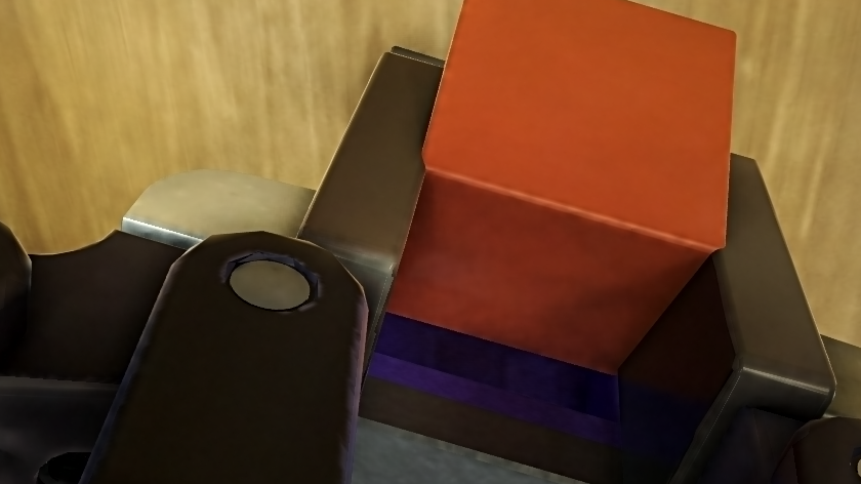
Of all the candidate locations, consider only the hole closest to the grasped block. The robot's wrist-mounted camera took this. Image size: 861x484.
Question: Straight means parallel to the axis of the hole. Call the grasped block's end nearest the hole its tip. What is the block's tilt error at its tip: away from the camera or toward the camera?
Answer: The tip is off by 23.6° away from the camera.
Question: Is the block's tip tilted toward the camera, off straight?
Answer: No.
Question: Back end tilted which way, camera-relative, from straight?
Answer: Toward the camera.
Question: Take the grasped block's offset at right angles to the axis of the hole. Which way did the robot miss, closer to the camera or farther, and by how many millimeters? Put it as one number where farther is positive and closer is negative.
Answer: -1.4 mm
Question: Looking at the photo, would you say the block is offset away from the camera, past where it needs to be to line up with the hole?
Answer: No
